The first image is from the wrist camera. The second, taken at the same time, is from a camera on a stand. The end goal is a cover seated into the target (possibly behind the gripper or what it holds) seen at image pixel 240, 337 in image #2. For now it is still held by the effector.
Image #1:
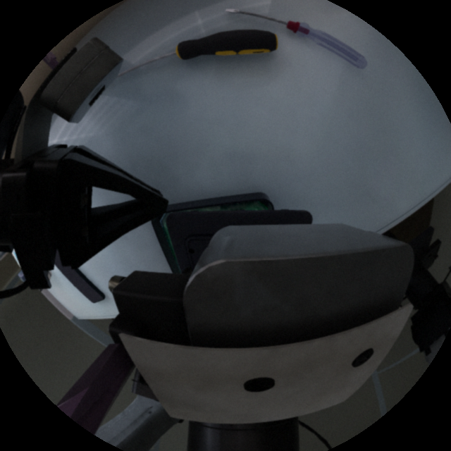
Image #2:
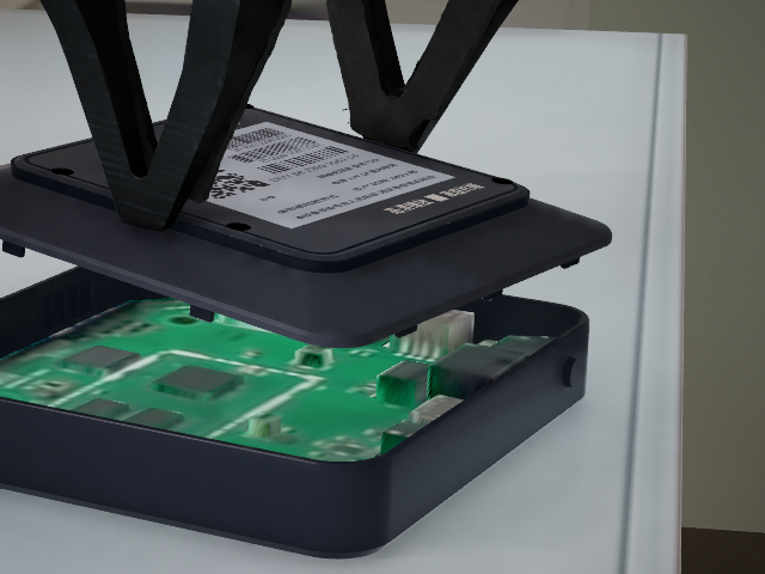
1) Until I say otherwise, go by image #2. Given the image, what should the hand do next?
Swing the cover's back end 5° left and 3° away from the camera, pivoting on its leading end. Roll it 7° counterclockwise, as seen from its back end. Move the cover 5.8 mm left and 21.2 mm toward the camera. Then guide it straight in.
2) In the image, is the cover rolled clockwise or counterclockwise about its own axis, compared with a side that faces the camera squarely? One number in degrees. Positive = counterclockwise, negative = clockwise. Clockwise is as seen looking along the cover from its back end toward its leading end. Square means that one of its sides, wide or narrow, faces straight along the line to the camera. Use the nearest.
-34
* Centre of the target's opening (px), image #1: [217, 257]
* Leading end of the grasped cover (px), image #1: [239, 262]
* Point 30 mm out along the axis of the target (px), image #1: [215, 280]
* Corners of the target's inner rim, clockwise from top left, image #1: [149, 215], [272, 199], [272, 287], [183, 292]
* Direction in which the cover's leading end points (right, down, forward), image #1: [0.03, -0.58, 0.82]
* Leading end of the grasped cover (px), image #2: [270, 232]
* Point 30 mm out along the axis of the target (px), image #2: [241, 188]
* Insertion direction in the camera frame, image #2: [-0.03, 0.96, 0.28]
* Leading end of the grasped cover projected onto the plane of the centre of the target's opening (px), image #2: [269, 306]
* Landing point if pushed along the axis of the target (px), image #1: [239, 251]
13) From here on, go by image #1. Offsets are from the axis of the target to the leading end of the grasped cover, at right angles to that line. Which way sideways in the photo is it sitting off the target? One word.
right
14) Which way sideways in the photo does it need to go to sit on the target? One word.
left
